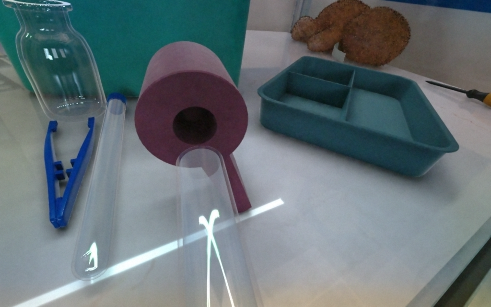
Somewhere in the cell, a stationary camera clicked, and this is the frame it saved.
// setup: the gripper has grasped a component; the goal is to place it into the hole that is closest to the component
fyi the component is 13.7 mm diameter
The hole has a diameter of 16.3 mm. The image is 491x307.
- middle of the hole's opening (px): (195, 126)
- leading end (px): (200, 164)
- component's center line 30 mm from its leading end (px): (215, 266)
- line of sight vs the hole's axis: 31 deg
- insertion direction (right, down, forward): [-0.25, -0.60, 0.76]
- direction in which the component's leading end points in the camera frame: [-0.25, -0.61, 0.75]
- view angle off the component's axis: 41 deg
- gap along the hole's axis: 22.6 mm
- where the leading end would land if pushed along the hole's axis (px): (194, 125)
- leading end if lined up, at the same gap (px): (201, 165)
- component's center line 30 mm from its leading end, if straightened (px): (215, 265)

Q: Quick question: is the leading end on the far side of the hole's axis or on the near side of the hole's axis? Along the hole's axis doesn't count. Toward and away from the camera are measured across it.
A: near side
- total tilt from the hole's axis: 1 deg
